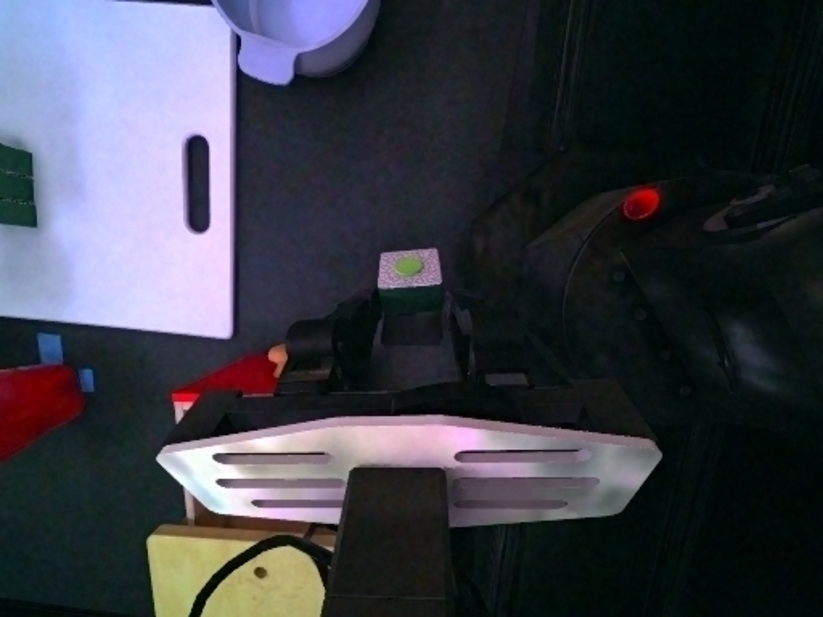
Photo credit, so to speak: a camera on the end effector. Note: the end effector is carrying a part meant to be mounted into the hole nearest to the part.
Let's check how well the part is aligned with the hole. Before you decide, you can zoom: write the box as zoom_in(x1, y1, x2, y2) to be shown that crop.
zoom_in(360, 220, 530, 390)
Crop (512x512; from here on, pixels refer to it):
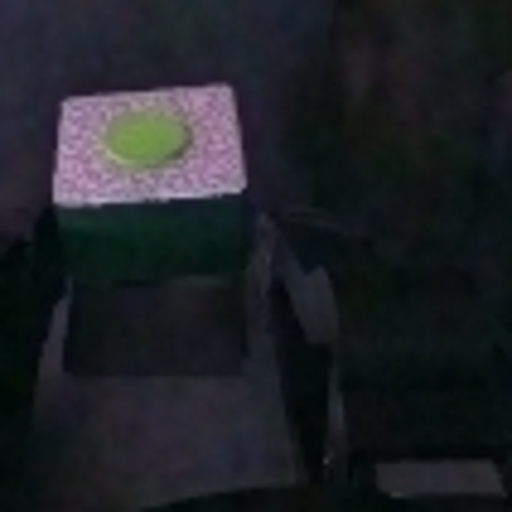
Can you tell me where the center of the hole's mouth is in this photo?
(157, 307)
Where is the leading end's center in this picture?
(157, 221)
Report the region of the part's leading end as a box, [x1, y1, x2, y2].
[68, 162, 252, 288]
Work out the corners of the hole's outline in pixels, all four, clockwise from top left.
(78, 247), (243, 247), (250, 377), (58, 376)
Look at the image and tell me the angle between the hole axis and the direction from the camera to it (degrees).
44.5°
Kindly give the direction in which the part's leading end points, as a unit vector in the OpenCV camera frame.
[0.09, 0.73, 0.68]
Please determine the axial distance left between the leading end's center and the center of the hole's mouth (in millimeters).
23 mm
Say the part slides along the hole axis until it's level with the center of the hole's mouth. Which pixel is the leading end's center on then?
(160, 297)
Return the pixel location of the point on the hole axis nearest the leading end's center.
(154, 231)
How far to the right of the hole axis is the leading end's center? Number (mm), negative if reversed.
1
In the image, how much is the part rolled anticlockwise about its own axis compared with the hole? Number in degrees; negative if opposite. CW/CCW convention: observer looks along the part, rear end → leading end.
3.3
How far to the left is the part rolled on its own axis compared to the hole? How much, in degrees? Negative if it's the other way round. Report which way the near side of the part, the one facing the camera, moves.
-3.3
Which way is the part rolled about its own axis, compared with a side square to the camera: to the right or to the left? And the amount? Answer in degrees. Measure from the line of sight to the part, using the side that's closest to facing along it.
left, 2.5°
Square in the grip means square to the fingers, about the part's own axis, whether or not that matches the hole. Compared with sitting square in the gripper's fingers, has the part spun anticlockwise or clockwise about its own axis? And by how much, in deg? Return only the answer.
anticlockwise, 2.2°
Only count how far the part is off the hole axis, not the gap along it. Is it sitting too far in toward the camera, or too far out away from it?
Too far out away from it
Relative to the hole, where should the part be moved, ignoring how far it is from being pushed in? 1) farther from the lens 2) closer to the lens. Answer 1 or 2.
2
